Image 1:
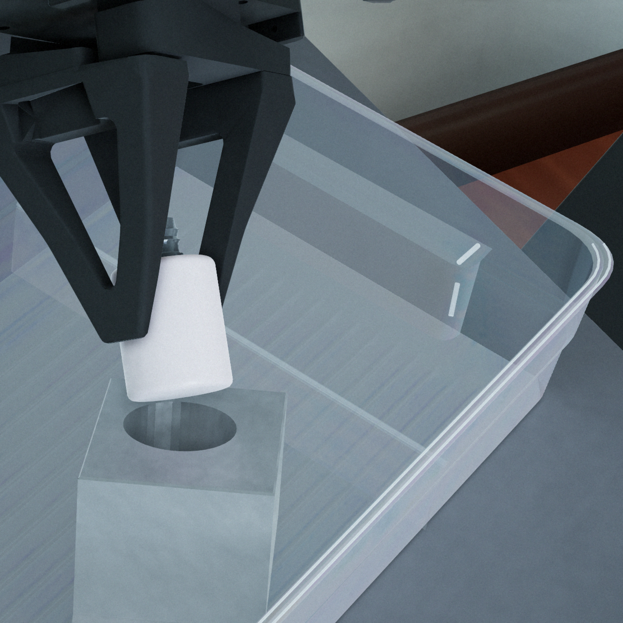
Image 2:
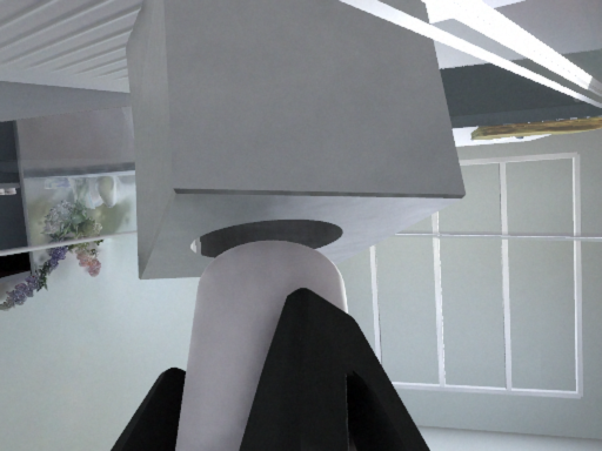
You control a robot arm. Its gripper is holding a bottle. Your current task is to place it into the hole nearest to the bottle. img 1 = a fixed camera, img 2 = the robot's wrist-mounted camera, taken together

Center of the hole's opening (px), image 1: [180, 425]
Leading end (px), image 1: [181, 394]
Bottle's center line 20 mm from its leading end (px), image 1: [170, 325]
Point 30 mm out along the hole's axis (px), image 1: [185, 329]
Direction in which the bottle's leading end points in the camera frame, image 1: [0.15, 0.98, -0.11]
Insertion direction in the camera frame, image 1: [-0.07, 0.92, 0.38]
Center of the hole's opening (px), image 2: [267, 241]
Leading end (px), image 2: [271, 287]
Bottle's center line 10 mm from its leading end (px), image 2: [271, 326]
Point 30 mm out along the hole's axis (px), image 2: [282, 386]
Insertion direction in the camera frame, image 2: [-0.11, -0.96, 0.27]
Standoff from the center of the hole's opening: 10.0 mm
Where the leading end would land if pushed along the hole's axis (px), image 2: [267, 241]
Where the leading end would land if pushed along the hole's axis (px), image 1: [179, 425]

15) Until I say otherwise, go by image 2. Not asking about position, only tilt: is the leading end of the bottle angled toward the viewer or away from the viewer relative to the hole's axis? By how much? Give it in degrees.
31° away

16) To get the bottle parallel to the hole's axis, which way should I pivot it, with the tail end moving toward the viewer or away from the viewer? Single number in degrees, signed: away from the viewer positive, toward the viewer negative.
31
